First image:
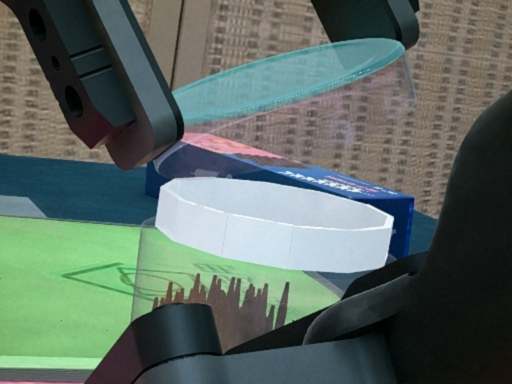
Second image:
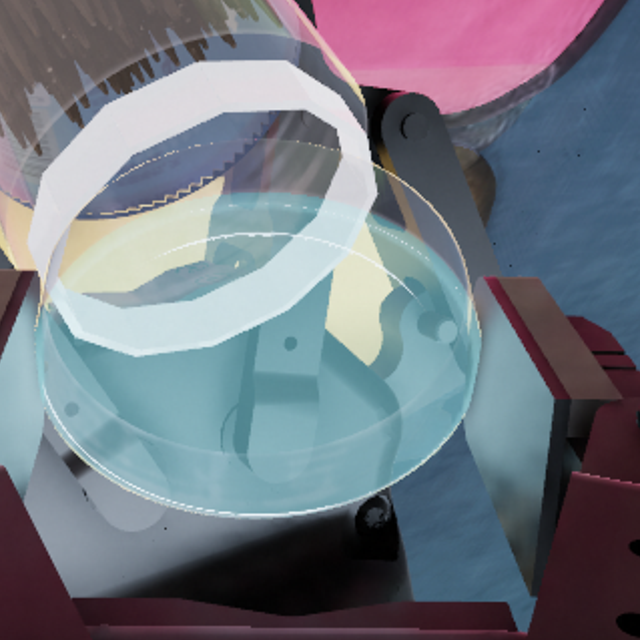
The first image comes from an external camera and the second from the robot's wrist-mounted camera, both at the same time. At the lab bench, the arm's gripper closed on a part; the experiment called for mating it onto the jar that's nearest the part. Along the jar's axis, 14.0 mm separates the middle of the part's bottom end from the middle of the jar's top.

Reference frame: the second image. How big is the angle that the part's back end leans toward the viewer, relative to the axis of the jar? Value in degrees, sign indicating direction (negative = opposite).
17

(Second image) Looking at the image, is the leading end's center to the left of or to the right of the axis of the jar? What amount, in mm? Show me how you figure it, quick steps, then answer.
Leading end at (254, 313), jar at (217, 238)
Gap along the axis ≈ 14.0 mm
Pushed straight on, it lands at (214, 237)
Its miss has a component of 2.5 px to the left
Scale that way ≈ 7.38 px/mm
Offset = 2.5 / 7.38 = 0.3 mm
=> left, 0.3 mm

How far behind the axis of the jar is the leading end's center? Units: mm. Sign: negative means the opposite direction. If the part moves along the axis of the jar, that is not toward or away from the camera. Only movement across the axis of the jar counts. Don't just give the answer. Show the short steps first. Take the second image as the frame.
The second image: leading end at (254, 313), jar at (217, 238)
The first image: leading end at (285, 133), jar at (278, 201)
Let g be the gap along the axis, d the offset away from the second image's camera, and s the offset to the right in the second image
s ≈ -0.3 mm
In the second image it looks 10.7 mm out along the axis: 0.79 g + 0.62 d = 10.7
In the first image it looks 13.8 mm out along the axis: 0.99 g - 0.09 d + 0.14 s = 13.8
Solving: g = 13.9 mm, d = -0.5 mm
=> -0.5

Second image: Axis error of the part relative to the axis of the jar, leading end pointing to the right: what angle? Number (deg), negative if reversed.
18

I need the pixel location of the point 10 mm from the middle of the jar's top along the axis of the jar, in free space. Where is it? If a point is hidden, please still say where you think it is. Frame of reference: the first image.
(285, 153)

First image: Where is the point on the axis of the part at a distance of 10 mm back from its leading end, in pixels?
(272, 86)

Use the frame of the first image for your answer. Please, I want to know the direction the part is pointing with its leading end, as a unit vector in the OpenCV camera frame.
[0.26, 0.93, 0.24]

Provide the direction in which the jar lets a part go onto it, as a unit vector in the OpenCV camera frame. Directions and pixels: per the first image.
[-0.15, 0.98, 0.16]

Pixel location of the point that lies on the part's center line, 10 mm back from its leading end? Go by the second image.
(256, 367)

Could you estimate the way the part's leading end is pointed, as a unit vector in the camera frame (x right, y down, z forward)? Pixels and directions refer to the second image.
[0.01, -0.65, 0.76]

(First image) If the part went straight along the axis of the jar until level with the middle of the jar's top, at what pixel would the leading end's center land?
(275, 200)

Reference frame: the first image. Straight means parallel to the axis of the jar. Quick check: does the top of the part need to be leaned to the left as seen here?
No.
